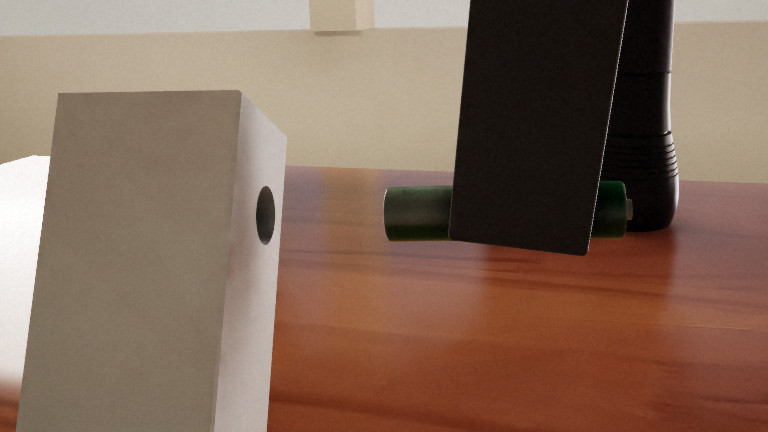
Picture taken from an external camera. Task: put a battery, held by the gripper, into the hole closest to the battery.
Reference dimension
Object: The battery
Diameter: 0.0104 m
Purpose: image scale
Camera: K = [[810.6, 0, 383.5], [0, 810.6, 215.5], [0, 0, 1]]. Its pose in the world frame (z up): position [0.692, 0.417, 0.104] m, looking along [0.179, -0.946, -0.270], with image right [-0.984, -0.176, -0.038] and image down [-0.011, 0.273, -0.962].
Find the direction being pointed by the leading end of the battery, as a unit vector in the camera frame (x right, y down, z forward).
[-0.98, 0.02, 0.18]
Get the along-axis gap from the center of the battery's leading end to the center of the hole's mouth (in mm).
24.2 mm
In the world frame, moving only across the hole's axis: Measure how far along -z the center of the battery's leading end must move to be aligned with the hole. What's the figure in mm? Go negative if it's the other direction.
0.5
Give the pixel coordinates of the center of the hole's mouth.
[265, 215]
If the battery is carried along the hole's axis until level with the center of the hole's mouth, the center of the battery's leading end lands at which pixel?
[265, 213]
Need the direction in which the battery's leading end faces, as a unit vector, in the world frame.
[1.00, 0.00, -0.03]
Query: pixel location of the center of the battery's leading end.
[387, 214]
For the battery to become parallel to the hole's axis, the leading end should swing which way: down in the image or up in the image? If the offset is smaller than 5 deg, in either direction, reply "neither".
neither
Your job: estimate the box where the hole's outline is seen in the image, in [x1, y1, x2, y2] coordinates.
[256, 185, 275, 245]
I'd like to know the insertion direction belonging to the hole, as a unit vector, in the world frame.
[1.00, 0.00, 0.00]
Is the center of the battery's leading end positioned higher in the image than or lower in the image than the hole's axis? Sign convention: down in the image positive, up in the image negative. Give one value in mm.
-0.4
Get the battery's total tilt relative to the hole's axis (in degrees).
2 deg
